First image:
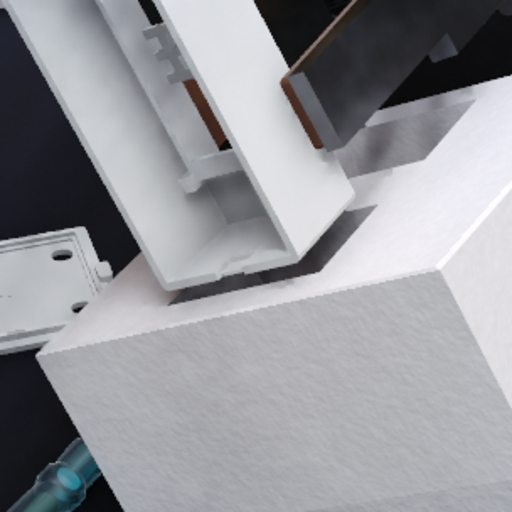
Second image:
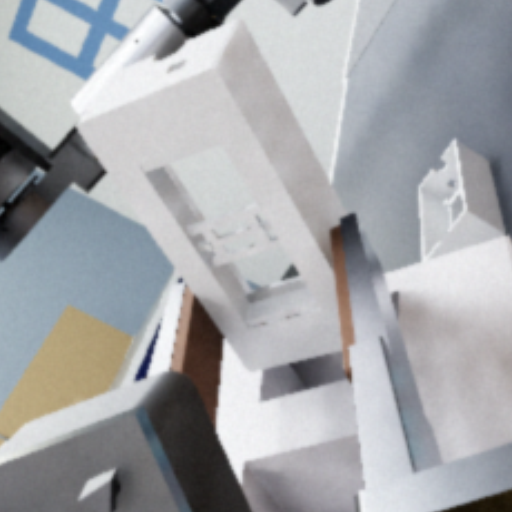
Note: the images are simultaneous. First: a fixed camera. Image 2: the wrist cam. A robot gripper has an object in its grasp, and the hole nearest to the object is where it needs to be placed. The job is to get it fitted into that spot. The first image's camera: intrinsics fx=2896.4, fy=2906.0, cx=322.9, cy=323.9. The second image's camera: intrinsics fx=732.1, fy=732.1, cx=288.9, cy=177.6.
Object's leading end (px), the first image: x=263, y=246
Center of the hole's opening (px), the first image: x=274, y=254
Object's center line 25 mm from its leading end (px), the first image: x=202, y=132
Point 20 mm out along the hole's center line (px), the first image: x=226, y=165
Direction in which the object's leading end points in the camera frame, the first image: [0.45, 0.83, 0.31]
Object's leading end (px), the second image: x=314, y=326
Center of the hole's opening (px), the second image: x=328, y=345
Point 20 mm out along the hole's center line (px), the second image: x=292, y=289
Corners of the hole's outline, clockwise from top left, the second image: x=267, y=330, x=399, y=290, x=402, y=364, x=254, y=404
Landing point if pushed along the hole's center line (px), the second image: x=321, y=336
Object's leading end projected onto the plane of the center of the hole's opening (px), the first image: x=273, y=263
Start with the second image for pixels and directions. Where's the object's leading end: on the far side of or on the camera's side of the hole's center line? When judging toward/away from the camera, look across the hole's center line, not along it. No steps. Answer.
Far side
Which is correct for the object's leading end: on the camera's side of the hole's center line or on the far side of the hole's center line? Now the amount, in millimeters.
4.6 mm to the far side
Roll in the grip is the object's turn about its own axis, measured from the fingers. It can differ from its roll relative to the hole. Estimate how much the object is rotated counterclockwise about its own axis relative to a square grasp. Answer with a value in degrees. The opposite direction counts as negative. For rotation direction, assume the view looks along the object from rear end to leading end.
-9.2
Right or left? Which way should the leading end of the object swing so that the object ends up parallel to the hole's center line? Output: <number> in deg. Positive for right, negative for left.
0.5
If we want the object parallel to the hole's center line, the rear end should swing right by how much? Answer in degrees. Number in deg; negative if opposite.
-0.5
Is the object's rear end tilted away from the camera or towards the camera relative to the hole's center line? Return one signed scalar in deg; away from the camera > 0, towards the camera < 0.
-0.6
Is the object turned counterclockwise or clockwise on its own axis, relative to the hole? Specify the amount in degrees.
2.2° clockwise
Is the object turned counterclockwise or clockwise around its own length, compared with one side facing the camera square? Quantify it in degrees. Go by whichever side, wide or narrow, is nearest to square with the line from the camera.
27.6° clockwise
